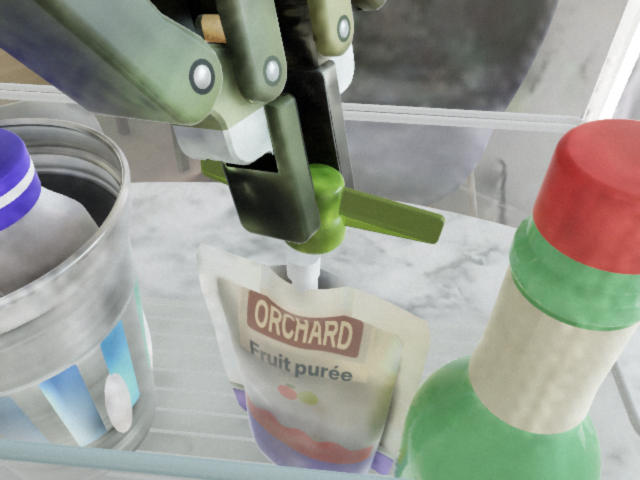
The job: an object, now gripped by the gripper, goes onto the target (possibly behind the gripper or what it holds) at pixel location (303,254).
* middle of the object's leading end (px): (311, 235)
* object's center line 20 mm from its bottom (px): (318, 179)
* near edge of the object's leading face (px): (311, 258)
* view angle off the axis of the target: 46.4 degrees
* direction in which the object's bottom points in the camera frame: [-0.09, 0.70, 0.71]
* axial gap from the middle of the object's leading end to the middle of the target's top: 8 mm

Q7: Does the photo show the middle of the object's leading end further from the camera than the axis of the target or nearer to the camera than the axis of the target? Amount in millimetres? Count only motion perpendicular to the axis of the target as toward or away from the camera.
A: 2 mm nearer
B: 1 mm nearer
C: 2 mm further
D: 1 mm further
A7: B

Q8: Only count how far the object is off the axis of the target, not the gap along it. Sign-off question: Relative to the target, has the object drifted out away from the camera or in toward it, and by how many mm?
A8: In toward the camera, 1 mm

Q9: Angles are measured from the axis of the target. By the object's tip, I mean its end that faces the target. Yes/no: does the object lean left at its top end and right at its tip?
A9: no

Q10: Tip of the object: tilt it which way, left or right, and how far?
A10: 4.5° to the right

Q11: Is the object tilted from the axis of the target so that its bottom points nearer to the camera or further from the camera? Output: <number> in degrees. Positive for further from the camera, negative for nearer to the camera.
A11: 3.2

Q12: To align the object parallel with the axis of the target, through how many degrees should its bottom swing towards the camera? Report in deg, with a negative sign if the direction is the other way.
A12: 3.2
